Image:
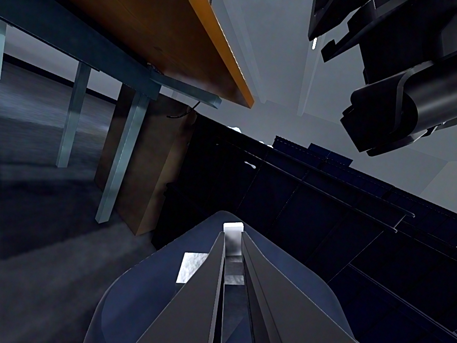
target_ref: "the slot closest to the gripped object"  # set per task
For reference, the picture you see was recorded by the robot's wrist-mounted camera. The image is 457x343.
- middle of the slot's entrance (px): (233, 268)
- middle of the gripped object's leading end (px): (233, 253)
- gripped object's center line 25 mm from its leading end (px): (233, 227)
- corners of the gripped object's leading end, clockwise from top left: (224, 251), (242, 250), (242, 255), (224, 255)
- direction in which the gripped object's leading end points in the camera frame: [0.02, 0.94, 0.34]
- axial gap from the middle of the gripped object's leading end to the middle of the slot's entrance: 2.6 mm
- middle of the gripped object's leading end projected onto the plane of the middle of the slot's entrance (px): (233, 255)
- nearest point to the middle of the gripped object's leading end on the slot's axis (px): (233, 266)
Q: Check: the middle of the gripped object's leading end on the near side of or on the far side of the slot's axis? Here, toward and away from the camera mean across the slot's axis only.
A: far side
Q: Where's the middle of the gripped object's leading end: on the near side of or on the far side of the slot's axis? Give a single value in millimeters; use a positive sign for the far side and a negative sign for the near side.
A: 9.6
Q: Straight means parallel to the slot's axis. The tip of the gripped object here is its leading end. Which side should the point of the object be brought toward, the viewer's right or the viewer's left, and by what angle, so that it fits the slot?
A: The viewer's left, 6°
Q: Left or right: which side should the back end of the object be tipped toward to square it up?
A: Right
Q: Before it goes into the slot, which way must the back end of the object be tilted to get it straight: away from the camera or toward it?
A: The back end must be tilted 4° toward the camera.
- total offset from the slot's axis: 9.7 mm
